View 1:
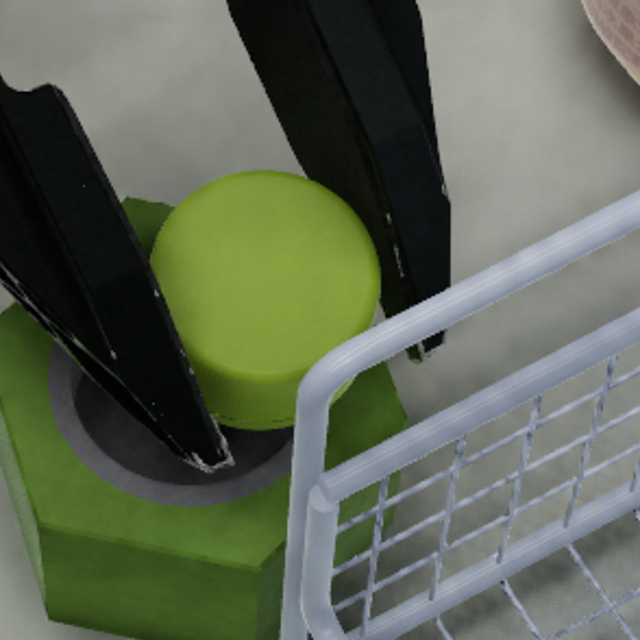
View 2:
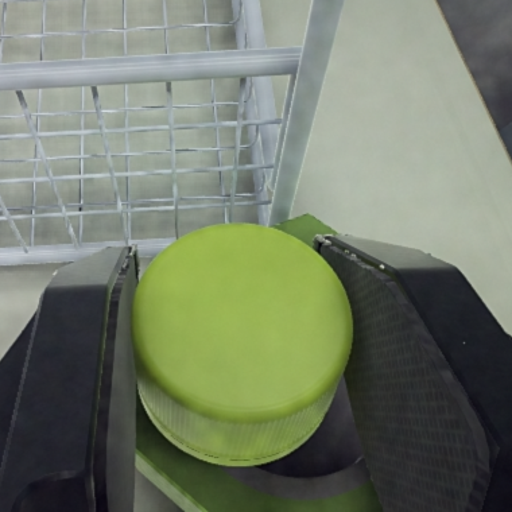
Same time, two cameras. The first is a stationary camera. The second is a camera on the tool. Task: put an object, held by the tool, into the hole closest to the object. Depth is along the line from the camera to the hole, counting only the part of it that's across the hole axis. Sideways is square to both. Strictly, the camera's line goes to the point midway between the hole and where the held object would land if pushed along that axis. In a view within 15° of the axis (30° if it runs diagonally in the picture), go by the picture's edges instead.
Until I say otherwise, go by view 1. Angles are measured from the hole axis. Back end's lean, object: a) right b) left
a

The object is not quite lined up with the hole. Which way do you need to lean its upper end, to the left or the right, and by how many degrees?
To the left, 3.1°

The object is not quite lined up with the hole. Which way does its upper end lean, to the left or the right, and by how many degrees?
To the right, 3.1°

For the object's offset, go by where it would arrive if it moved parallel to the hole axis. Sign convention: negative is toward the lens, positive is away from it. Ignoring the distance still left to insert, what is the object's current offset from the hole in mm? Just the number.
5

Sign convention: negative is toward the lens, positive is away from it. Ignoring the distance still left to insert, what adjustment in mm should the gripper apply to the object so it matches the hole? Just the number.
-5

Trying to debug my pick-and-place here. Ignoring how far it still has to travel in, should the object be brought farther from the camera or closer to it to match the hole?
Closer

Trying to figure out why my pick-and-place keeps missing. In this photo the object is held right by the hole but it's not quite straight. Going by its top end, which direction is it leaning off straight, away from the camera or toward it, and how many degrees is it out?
Toward the camera, 7.2°

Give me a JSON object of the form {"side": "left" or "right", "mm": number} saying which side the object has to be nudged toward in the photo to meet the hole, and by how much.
{"side": "left", "mm": 8}

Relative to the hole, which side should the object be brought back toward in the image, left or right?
Left

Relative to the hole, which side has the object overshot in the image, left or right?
Right
